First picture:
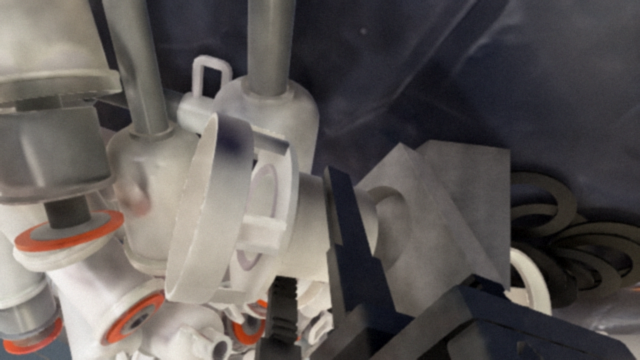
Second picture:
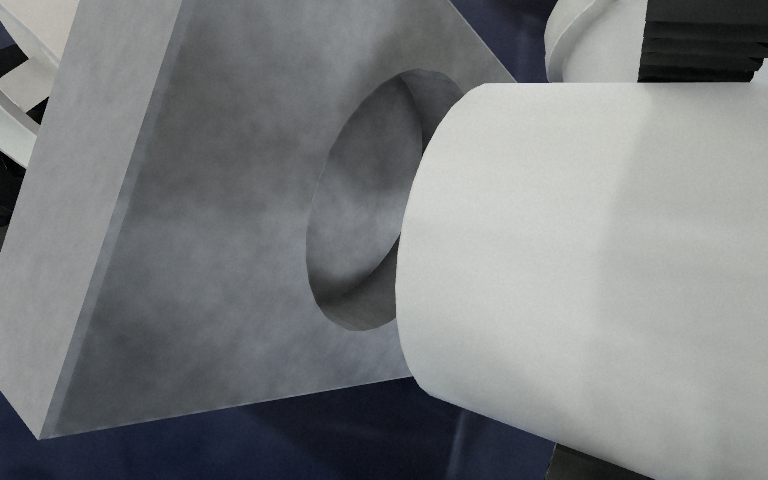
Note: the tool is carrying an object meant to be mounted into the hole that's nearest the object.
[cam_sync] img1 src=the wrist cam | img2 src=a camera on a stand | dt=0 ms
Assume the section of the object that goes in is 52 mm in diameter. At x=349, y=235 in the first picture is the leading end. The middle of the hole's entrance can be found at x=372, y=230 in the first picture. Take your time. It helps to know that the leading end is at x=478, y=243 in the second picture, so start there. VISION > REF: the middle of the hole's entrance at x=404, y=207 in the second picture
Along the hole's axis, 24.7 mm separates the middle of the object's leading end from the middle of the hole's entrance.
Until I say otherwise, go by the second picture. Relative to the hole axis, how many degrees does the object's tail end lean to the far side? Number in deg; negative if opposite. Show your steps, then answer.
If it were straight, the object would be seen about 67° from end-on
It's seen about 67° from end-on
Its tail end leans 67 - 67 = 0°
Final answer: 0
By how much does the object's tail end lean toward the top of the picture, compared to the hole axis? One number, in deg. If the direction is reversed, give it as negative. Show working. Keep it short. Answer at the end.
Leading end at x=478, y=243
30 mm back along its center line: x=680, y=280
If it were straight, that would be at x=669, y=316
The difference has a component of 37.6 px toward the top of the picture
At about 7.33 px/mm, that's 37.6 / 7.33 = 5.1 mm
Its tail end leans asin(5.1 / 30) = 10° that way, so its leading end points toward the bottom of the picture
Final answer: 10
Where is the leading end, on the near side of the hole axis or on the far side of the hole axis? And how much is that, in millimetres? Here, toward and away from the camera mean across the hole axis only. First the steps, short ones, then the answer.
The second picture: leading end at x=478, y=243, hole at x=404, y=207
The first picture: leading end at x=349, y=235, hole at x=372, y=230
Let g be the gap along the axis, d the offset away from the second picture's camera, and s the offset downward in the second picture
s ≈ 1.6 mm
In the second picture it looks 13.7 mm out along the axis: 0.84 g + 0.54 d = 13.7
In the first picture it looks 6.9 mm across the axis (down is positive): -0.62 d - 0.79 s = 6.9
Solving: g = 24.8 mm, d = -13.2 mm
Final answer: 13.2 mm to the near side
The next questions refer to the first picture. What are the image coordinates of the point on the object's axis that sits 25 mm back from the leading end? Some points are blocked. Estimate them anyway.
x=308, y=226
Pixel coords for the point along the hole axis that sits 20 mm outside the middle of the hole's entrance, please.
x=347, y=220
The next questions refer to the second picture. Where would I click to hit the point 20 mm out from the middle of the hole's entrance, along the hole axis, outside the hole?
x=486, y=237
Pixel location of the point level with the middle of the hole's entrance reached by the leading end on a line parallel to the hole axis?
x=368, y=202
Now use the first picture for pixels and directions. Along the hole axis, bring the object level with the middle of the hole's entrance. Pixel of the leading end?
x=380, y=246
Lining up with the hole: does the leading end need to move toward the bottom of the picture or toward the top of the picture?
Up
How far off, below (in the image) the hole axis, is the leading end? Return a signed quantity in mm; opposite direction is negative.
7.2
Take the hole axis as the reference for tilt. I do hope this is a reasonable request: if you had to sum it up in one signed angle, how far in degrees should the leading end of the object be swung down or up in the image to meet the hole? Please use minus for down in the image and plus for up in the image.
-7°
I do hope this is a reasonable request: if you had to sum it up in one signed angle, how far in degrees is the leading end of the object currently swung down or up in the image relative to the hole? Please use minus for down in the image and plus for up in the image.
+7°
